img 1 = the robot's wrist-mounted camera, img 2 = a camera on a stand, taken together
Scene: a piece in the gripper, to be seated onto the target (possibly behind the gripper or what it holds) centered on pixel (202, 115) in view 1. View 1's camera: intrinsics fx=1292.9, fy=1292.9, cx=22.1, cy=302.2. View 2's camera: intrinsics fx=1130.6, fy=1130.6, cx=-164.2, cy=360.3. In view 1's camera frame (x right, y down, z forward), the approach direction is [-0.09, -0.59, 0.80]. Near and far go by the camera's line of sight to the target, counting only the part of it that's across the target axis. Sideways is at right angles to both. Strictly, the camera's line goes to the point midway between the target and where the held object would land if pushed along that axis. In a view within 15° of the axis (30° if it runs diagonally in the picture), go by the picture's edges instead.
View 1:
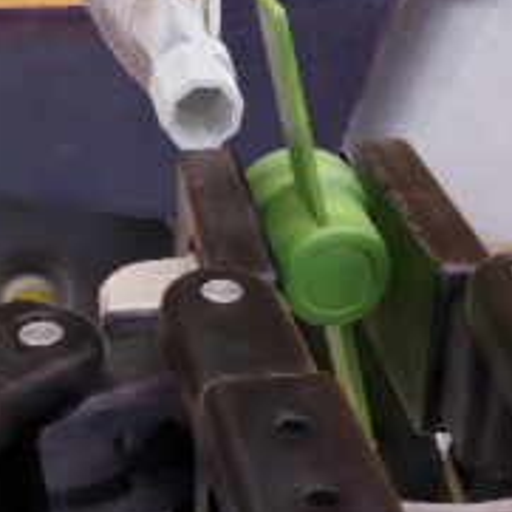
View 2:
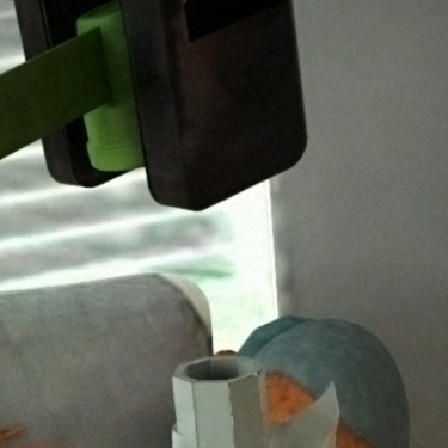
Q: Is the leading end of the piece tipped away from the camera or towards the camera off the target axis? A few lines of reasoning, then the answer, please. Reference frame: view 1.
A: If it were straight, the piece would be seen about 37° from end-on
It's seen about 29° from end-on
Its rear end leans 37 - 29 = 8° towards the camera, so its leading end points away from the camera
Answer: Away
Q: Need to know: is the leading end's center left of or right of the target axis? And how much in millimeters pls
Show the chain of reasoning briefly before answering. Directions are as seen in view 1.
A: Leading end at [291, 212], target at [202, 115]
Gap along the axis ≈ 31.5 mm
Pushed straight on, it lands at [238, 98]
Its miss has a component of 39.5 px right
Scale that way ≈ 6.82 px/mm
Offset = 39.5 / 6.82 = 5.8 mm
Answer: 5.8 mm right
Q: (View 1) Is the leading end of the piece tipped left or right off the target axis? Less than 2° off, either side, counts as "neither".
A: Left
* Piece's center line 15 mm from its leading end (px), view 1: [326, 261]
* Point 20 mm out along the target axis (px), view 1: [231, 185]
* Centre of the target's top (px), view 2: [217, 369]
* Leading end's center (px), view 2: [158, 148]
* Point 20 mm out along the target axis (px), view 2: [206, 230]
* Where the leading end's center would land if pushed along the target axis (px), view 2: [178, 366]
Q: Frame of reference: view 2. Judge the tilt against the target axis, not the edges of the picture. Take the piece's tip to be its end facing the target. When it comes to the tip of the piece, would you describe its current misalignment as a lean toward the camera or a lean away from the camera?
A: Away
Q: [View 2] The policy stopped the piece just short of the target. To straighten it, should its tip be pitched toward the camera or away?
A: Its tip should be pitched toward the camera.
